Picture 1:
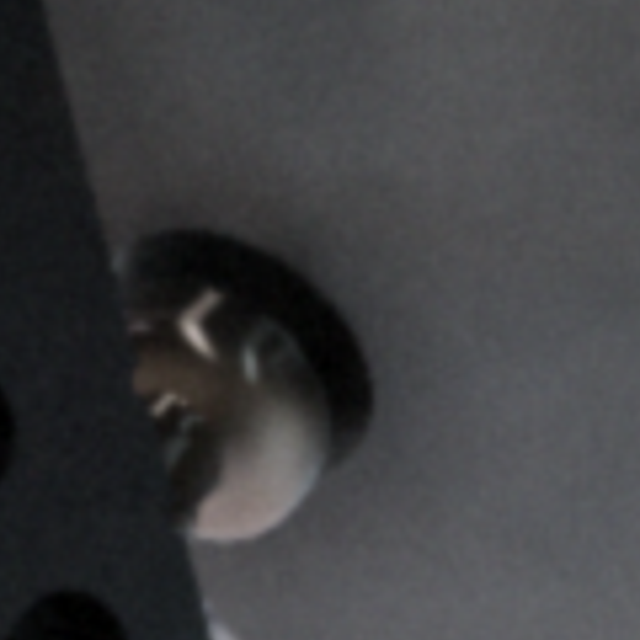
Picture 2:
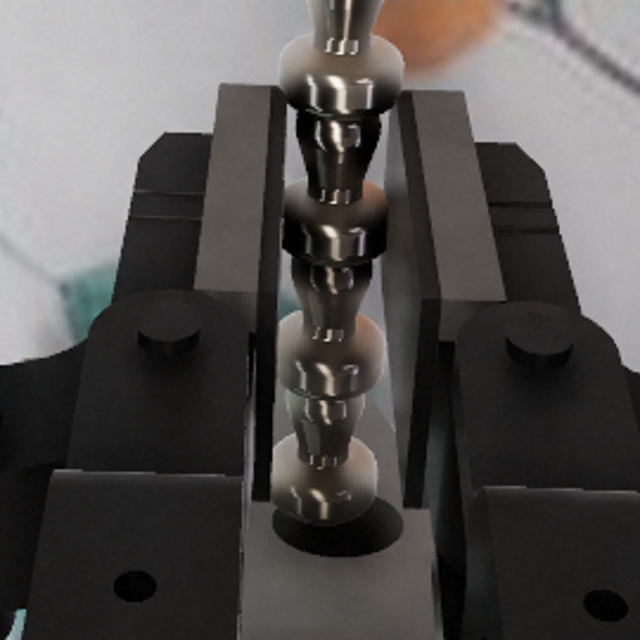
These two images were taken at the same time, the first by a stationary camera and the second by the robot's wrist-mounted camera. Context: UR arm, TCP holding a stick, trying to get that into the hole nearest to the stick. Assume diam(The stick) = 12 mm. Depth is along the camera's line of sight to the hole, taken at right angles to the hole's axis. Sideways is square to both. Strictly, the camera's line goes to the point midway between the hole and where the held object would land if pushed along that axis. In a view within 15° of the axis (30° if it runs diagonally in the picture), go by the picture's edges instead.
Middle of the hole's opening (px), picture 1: [236, 360]
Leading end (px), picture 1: [228, 382]
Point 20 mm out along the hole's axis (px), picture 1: [51, 632]
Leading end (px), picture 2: [320, 497]
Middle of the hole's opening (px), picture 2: [337, 522]
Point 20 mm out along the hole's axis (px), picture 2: [341, 357]
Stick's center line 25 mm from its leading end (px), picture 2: [330, 299]
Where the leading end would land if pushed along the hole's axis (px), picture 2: [320, 528]
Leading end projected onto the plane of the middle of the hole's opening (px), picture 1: [260, 335]
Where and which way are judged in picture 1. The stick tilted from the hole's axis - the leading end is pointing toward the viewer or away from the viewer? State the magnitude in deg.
4° away
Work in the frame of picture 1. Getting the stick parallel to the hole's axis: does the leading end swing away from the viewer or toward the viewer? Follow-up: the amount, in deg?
4° toward
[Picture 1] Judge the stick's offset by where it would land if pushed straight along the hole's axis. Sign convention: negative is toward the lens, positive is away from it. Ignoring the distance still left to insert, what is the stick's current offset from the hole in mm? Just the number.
-2.5
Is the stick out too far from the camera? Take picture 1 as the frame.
No
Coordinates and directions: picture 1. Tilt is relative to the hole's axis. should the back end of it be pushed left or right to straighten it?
right
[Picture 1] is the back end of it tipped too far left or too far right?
left
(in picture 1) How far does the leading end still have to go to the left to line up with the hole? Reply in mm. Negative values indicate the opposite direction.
0.3
